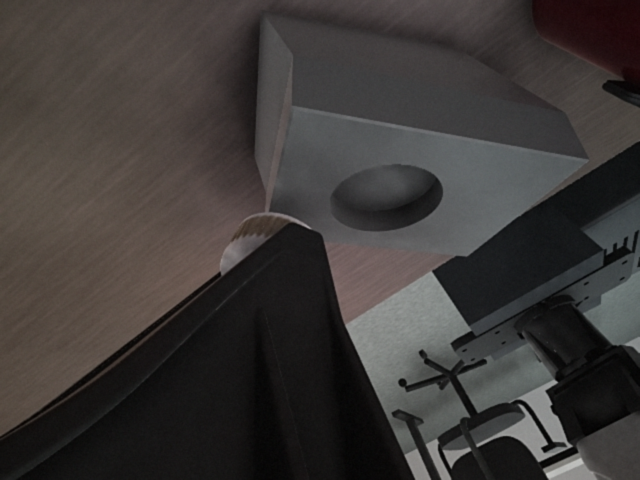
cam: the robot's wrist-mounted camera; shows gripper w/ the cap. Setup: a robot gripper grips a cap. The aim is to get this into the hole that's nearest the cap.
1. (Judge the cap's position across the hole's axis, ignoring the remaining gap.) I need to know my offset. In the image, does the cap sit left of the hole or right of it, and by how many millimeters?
Left of it, 34.1 mm

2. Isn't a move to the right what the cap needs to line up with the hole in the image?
Yes

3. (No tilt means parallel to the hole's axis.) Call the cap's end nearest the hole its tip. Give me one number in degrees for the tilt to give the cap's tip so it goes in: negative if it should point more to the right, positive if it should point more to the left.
+14°

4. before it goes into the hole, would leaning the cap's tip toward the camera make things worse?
no

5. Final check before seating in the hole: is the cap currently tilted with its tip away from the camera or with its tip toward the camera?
It is tilted with its tip 18° away from the camera.

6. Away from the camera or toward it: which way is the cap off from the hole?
away
